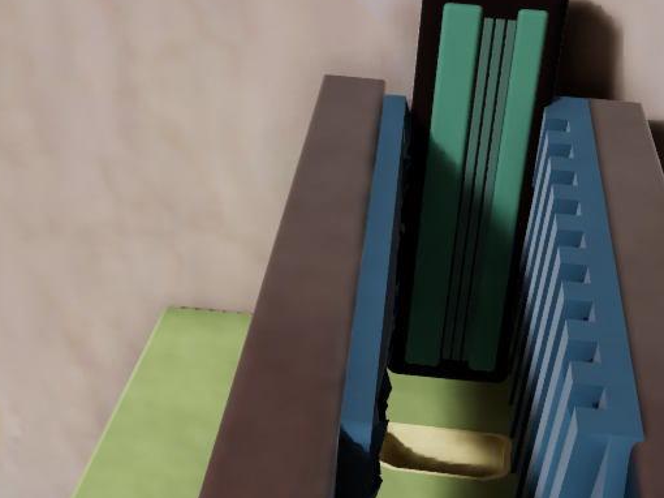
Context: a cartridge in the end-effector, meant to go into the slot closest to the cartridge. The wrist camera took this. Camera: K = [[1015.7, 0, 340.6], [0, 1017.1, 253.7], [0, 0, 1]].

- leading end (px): (445, 371)
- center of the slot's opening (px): (440, 451)
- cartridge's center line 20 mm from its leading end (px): (469, 192)
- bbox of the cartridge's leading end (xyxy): [384, 354, 508, 389]
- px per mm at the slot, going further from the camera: 7.2
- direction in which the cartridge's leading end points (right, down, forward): [-0.07, 0.90, 0.43]
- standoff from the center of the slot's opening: 9 mm
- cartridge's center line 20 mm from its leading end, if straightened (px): (449, 215)
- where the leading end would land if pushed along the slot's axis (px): (444, 432)
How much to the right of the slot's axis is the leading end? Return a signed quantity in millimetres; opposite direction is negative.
0
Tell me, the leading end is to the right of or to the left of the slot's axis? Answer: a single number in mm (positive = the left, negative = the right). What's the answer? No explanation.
0
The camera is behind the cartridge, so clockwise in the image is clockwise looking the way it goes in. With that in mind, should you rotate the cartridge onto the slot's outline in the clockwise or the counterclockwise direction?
Rotate it in the clockwise direction.
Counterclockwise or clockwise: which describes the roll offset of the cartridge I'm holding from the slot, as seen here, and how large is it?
Counterclockwise, 6°.
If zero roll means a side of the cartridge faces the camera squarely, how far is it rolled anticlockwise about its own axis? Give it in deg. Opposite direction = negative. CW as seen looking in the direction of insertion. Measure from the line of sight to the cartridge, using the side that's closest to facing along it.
5
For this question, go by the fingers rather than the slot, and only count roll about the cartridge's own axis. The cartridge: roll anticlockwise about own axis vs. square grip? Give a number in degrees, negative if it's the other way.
1
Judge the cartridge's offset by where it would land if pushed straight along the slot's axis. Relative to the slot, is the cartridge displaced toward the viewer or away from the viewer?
Away from the viewer
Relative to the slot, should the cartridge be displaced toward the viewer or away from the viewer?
Toward the viewer
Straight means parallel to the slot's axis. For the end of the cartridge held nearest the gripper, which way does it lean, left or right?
right
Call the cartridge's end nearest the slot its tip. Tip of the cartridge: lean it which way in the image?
Right
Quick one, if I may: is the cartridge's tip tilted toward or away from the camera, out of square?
Toward
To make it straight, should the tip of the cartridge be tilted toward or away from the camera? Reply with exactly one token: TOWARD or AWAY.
AWAY
